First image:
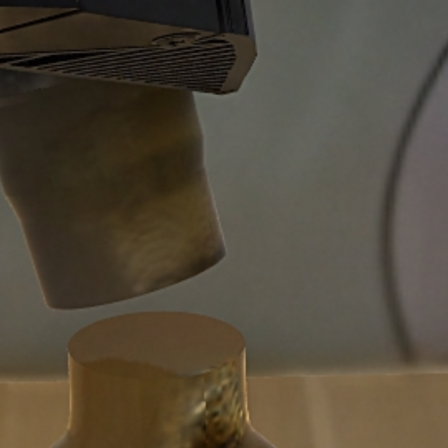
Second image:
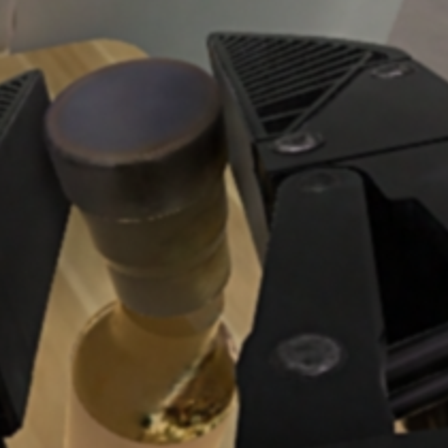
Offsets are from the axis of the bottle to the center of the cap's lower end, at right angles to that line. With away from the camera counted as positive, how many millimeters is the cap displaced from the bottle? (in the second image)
-2.3 mm
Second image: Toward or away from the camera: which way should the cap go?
Away from the camera
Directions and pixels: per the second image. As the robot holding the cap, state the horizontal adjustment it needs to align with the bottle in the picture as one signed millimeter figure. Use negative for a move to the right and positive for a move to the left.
-1.2 mm
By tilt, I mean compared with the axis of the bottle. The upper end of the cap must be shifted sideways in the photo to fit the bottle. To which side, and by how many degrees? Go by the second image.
Right, 18°
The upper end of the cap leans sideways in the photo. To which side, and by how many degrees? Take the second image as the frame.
Left, 18°
